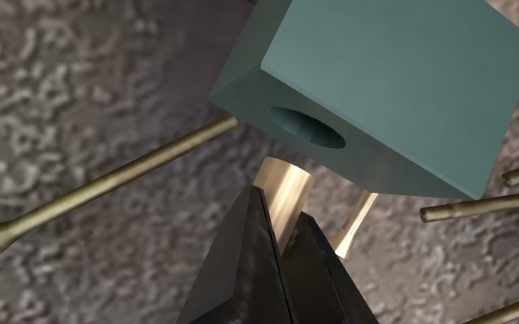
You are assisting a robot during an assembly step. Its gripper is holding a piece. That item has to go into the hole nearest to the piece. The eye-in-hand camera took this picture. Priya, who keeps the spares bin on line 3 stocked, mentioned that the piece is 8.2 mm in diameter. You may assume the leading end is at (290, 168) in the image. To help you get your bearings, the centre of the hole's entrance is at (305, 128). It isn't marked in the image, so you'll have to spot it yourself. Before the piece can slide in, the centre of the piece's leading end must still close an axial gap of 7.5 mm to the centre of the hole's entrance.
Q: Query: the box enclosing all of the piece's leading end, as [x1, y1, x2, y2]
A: [265, 156, 315, 180]
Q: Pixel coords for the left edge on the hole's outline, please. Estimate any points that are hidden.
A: (266, 110)
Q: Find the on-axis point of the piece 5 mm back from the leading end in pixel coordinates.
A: (276, 198)
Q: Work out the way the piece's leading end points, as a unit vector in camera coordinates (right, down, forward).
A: [0.42, -0.90, 0.15]
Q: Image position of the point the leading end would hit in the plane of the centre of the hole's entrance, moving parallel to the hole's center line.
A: (310, 125)
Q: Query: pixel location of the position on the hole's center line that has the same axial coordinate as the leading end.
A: (286, 170)
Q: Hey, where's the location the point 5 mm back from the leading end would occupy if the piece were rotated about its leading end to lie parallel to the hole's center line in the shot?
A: (276, 198)
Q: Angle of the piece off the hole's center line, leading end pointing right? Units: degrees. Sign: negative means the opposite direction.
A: -1
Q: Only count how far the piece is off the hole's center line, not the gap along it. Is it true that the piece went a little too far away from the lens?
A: No
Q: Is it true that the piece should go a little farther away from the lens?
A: Yes
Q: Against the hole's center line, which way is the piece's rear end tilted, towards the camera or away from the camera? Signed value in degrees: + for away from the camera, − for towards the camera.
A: 1
